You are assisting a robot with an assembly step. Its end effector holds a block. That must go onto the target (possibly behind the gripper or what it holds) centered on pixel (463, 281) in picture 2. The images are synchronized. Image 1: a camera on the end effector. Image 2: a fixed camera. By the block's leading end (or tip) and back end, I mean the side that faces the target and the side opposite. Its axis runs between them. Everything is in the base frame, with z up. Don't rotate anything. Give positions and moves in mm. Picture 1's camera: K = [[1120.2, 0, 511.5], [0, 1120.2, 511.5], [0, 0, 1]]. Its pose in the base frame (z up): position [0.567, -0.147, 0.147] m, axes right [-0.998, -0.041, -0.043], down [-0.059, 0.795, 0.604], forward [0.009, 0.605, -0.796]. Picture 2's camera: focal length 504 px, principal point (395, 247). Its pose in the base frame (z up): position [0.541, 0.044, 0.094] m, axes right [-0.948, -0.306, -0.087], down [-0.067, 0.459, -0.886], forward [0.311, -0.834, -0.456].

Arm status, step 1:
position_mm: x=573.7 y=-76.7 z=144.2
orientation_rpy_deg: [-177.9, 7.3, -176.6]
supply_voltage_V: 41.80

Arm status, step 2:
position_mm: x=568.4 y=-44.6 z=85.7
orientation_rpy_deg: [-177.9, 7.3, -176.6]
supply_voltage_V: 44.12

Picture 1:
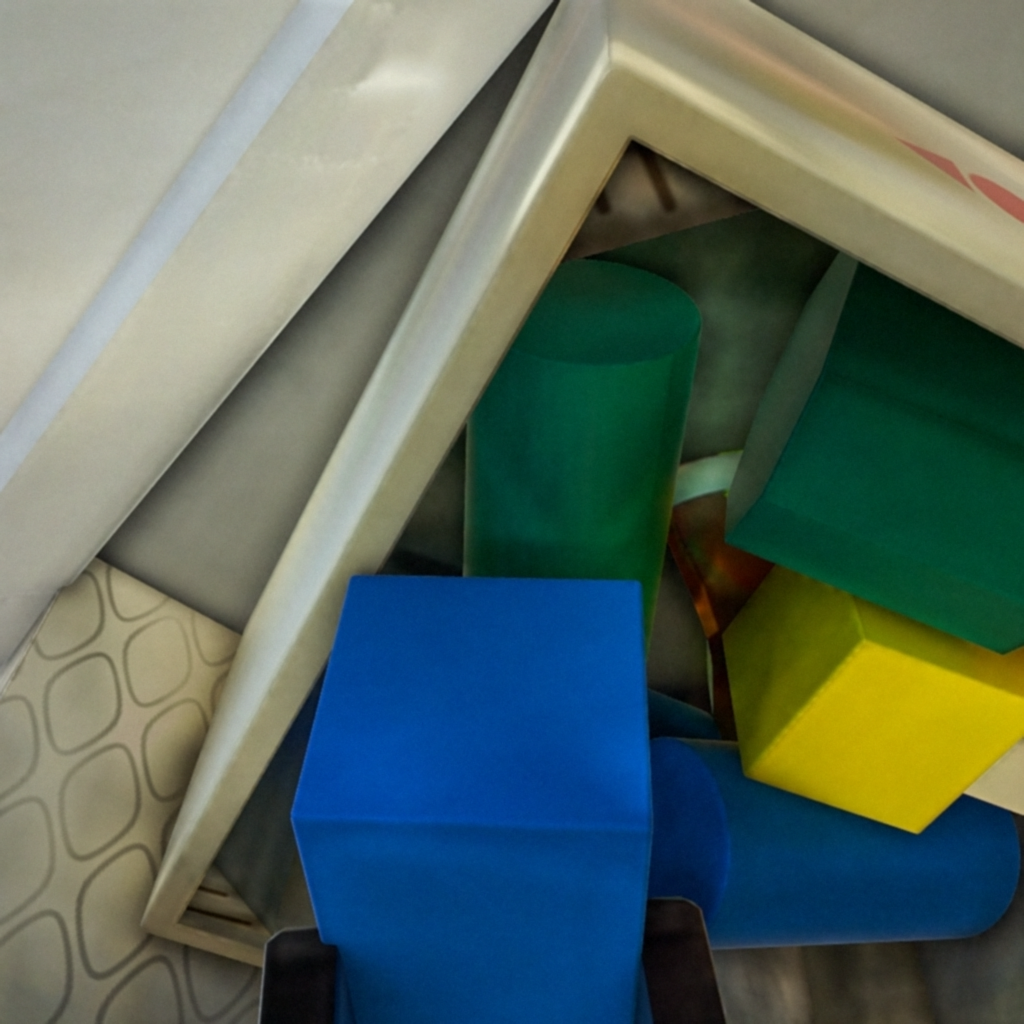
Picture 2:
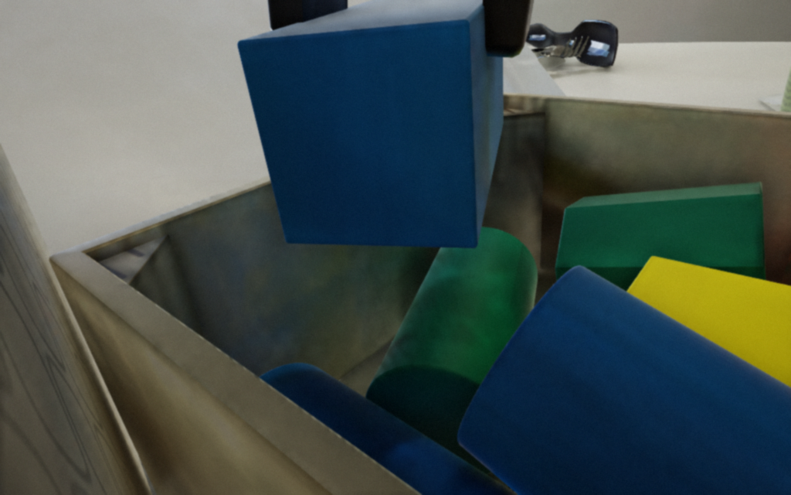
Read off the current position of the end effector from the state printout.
x=568.4 y=-44.6 z=85.7
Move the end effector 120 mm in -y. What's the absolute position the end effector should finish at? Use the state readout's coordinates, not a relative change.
x=568.4 y=-164.6 z=85.7
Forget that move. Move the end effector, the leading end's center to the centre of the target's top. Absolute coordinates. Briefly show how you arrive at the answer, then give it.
Now at x=568.4 y=-44.6 z=85.7
Move by x=-6.8 y=-7.3 z=-28.4
x: 568.4 - 6.8 = 561.6
y: -44.6 - 7.3 = -51.9
z: 85.7 - 28.4 = 57.3
Final answer: x=561.6 y=-51.9 z=57.3
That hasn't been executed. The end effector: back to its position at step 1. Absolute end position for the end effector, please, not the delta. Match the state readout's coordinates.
x=573.7 y=-76.7 z=144.2
